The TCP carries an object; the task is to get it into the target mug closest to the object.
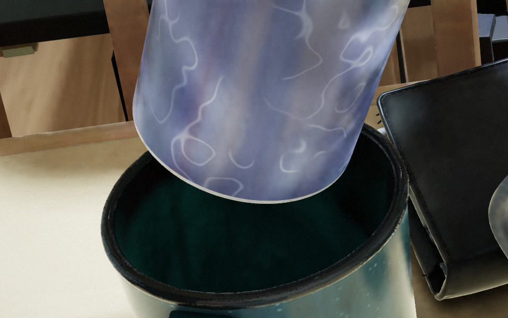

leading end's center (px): (243, 124)
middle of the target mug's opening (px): (251, 195)
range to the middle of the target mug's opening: 47.6 cm
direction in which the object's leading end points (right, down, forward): [-0.21, 0.71, 0.67]
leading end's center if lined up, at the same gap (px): (242, 153)
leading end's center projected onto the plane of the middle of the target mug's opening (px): (252, 165)
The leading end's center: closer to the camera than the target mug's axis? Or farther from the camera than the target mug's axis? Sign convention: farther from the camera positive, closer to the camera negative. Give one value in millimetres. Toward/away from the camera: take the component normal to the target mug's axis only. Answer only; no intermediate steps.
+16.3
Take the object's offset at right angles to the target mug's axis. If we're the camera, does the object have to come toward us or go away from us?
toward us
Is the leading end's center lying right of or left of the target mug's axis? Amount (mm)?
2.5 mm right
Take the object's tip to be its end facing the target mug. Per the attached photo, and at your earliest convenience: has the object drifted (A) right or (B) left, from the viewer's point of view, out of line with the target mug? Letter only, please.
A
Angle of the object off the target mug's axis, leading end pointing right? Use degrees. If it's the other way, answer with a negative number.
-21
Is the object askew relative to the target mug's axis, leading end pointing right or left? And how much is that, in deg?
21 degrees left
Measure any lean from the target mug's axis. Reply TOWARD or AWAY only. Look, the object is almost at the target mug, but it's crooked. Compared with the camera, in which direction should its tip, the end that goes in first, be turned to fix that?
TOWARD
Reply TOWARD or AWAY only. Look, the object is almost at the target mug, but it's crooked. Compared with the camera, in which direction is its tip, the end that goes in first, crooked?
AWAY
